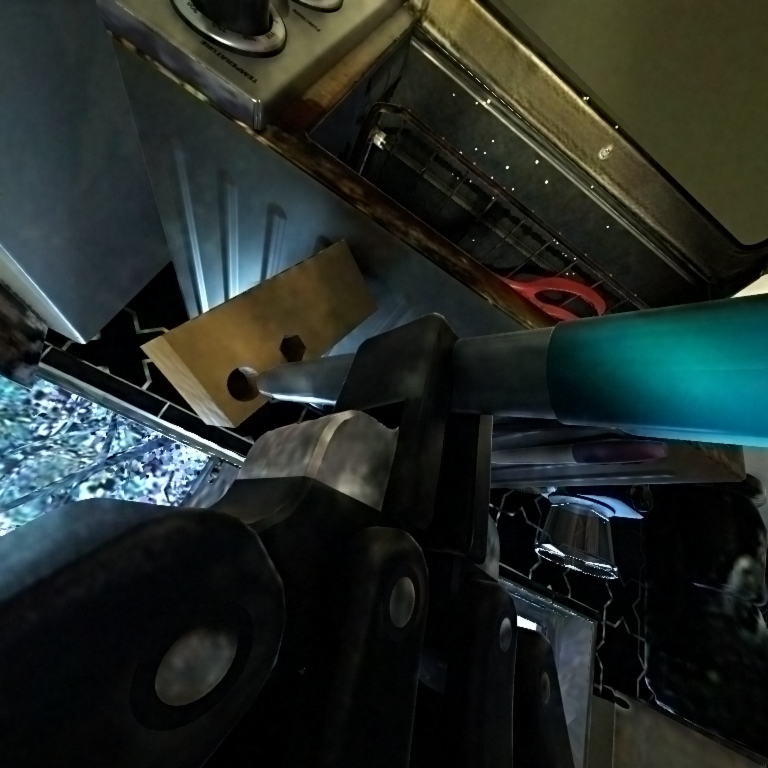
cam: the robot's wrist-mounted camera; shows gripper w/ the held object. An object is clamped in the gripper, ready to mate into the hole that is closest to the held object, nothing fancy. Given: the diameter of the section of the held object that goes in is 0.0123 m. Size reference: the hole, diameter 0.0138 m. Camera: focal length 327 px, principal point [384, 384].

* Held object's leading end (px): [268, 382]
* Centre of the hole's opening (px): [245, 384]
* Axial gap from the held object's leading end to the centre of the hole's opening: 15.5 mm
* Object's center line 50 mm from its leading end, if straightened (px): [362, 374]
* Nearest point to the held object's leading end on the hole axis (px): [264, 382]
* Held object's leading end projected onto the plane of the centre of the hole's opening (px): [249, 384]
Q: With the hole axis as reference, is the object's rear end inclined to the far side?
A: No
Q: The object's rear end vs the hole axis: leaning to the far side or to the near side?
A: Near side
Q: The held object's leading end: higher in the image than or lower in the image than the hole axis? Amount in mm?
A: Lower, 0.3 mm
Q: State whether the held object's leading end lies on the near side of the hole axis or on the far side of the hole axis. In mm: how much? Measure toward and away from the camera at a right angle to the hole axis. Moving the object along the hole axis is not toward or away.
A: Far side, 1.6 mm
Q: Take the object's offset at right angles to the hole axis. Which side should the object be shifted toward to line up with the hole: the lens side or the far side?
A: the lens side
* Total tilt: 2°
